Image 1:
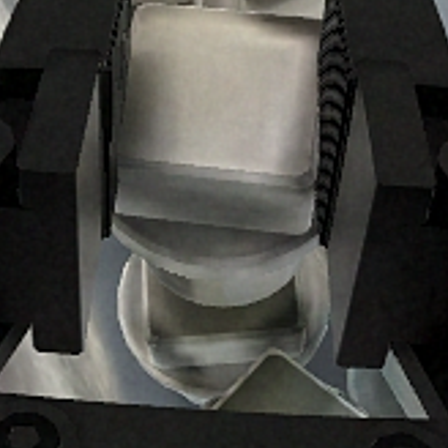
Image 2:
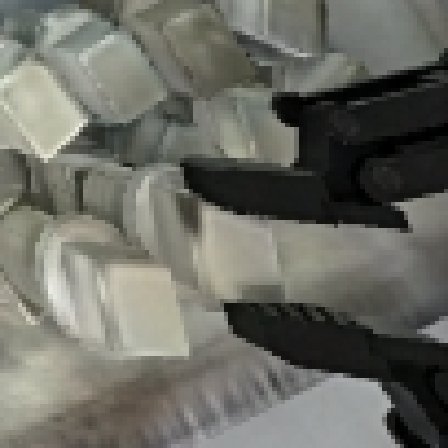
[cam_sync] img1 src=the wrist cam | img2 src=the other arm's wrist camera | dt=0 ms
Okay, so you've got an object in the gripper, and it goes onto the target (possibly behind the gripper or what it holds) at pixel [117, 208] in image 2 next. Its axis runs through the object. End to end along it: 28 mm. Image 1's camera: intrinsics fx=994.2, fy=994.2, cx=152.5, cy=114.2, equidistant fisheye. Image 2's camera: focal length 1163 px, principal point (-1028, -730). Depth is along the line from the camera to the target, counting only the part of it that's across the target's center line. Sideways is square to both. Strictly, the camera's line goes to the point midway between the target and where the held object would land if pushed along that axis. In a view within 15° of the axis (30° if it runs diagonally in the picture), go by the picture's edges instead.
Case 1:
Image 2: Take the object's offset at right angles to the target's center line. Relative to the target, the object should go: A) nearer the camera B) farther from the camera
B
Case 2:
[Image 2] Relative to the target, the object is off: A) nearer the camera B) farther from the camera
A
